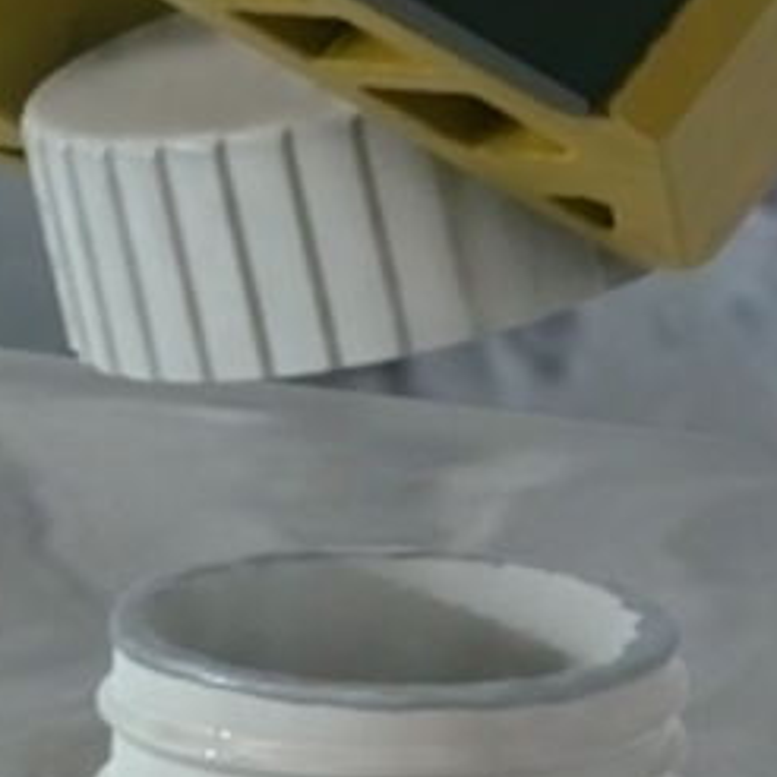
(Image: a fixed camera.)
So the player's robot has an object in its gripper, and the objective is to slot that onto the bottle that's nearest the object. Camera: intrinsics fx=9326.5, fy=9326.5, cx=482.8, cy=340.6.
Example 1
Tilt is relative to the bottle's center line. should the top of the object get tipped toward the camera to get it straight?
no

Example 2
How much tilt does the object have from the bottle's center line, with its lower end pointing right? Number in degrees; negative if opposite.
+14

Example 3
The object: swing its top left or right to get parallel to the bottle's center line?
Right

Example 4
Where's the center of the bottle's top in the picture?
(394, 616)

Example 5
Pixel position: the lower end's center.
(400, 269)

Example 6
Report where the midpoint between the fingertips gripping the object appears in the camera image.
(506, 188)

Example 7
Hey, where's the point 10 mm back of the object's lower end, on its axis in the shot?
(364, 115)

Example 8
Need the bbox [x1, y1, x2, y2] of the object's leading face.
[72, 162, 729, 382]

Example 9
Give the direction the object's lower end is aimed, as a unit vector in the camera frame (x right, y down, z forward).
[0.22, 0.94, 0.25]

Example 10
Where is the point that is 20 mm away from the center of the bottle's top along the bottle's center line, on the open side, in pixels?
(403, 302)

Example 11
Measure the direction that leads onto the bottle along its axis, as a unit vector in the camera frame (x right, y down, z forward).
[-0.03, 0.97, 0.23]

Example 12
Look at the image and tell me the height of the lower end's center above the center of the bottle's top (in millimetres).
22.1 mm

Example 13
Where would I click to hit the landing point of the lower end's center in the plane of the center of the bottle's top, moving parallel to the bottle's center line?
(390, 616)

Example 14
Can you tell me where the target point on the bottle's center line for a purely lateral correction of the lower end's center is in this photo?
(404, 270)
